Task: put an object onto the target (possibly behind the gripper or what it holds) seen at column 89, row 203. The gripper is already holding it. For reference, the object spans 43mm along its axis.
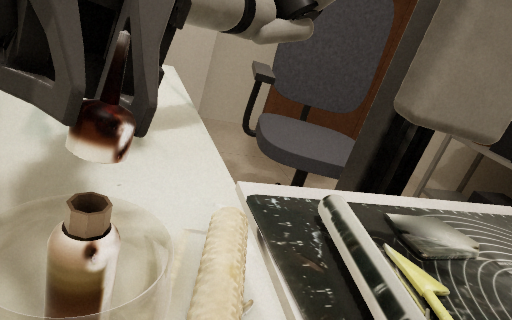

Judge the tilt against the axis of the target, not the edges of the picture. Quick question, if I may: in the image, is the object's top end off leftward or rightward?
It is off 5° rightward.
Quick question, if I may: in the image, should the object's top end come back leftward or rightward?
It should come back 5° leftward.
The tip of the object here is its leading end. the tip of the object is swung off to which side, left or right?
left
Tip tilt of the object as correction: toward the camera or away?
As correction, the tip should be tilted 7° away from the camera.
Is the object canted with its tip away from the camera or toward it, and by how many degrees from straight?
Tip toward the camera, 7°
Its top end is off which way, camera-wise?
Away from the camera.
